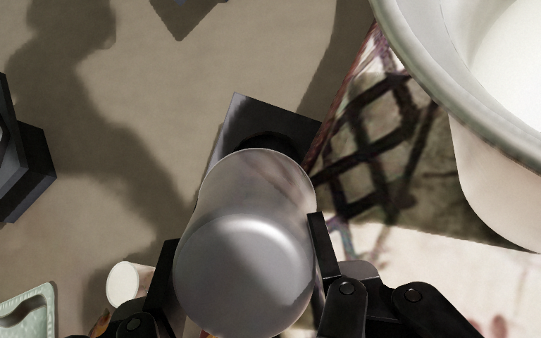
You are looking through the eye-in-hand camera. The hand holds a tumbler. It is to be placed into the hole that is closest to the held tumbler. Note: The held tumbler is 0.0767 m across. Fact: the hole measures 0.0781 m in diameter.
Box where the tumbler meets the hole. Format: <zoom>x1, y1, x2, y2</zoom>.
<zoom>90, 98, 330, 338</zoom>
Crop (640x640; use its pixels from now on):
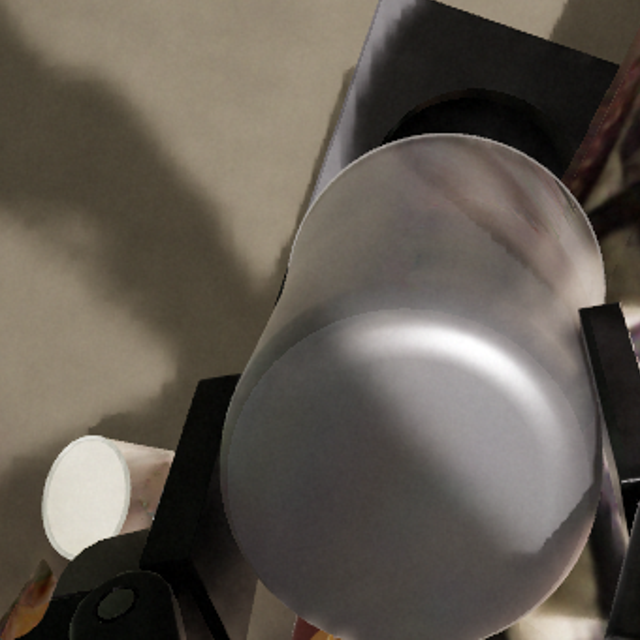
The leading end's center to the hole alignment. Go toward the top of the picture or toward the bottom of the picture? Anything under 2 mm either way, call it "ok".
up
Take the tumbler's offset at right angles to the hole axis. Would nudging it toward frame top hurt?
No
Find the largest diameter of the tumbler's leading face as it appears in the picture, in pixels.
317 px
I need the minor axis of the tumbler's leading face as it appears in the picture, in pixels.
306 px
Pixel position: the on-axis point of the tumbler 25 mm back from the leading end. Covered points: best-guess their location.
(440, 318)
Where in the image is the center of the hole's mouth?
(476, 197)
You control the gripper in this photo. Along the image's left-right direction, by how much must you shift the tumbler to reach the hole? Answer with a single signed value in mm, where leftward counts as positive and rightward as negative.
-16.1 mm
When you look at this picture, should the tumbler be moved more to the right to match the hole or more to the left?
right
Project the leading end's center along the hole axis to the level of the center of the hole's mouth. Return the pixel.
(431, 259)
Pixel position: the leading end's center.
(446, 290)
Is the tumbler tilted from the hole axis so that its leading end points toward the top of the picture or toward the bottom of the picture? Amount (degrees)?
up, 8 degrees
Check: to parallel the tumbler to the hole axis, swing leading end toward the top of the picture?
no
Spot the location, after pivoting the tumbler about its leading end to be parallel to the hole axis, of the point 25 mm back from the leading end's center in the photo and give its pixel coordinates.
(451, 302)
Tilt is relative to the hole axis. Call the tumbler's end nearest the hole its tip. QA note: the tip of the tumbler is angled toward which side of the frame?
Right
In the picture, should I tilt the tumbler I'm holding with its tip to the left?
Yes
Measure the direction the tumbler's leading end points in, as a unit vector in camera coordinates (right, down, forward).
[0.01, -0.14, 0.99]
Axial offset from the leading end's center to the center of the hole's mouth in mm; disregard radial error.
Can't tell exactly when looking along the axis: probably 104 to 139 mm. A look from the side would settle it.
